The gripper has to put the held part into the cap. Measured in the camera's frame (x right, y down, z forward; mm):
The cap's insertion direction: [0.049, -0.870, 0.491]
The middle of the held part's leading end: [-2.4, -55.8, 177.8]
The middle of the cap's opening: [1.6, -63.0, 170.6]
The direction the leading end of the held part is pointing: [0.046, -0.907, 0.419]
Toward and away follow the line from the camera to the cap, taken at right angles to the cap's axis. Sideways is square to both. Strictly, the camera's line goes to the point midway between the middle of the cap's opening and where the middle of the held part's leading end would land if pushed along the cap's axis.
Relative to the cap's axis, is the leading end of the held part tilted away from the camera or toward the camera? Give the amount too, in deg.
toward, 5°
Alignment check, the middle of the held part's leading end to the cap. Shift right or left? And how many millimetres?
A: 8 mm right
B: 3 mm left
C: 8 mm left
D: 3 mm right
D
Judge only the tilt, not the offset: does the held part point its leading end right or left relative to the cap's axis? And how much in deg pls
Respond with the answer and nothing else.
0°
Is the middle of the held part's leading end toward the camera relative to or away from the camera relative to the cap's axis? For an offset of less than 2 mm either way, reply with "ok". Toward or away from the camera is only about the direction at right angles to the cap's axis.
away
